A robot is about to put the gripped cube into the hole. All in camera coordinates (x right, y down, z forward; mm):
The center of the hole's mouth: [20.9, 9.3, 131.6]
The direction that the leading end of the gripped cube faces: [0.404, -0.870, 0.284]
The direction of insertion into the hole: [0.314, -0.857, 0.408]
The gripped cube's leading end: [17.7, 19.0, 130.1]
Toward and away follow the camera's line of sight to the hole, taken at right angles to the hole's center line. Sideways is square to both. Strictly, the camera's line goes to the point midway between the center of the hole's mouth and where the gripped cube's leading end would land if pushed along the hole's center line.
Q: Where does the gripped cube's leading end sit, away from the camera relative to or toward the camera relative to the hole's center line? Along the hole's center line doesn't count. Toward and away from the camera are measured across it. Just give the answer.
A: away
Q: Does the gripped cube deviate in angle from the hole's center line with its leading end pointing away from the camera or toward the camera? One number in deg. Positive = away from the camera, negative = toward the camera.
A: -7
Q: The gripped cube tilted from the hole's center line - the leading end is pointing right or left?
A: right
